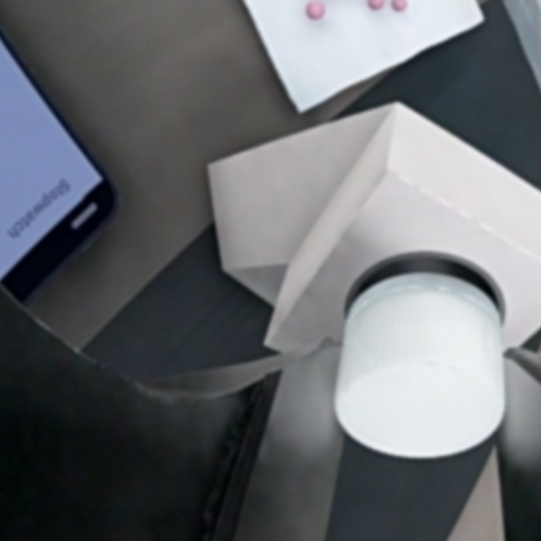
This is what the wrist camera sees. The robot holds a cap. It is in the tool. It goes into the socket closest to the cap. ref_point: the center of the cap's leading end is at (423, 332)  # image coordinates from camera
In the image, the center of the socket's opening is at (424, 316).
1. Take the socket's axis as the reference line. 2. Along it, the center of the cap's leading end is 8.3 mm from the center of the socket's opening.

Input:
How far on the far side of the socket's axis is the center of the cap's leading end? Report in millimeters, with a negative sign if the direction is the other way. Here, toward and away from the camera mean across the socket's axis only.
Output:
-3
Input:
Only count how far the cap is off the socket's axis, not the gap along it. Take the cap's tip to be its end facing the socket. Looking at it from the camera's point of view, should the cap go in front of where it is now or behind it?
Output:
behind
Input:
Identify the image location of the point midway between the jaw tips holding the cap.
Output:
(420, 340)
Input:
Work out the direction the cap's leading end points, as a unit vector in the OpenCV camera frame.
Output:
[0.06, -0.66, 0.75]
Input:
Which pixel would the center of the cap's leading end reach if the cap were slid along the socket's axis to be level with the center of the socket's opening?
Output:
(424, 304)
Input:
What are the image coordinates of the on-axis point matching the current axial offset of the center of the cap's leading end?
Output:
(423, 343)
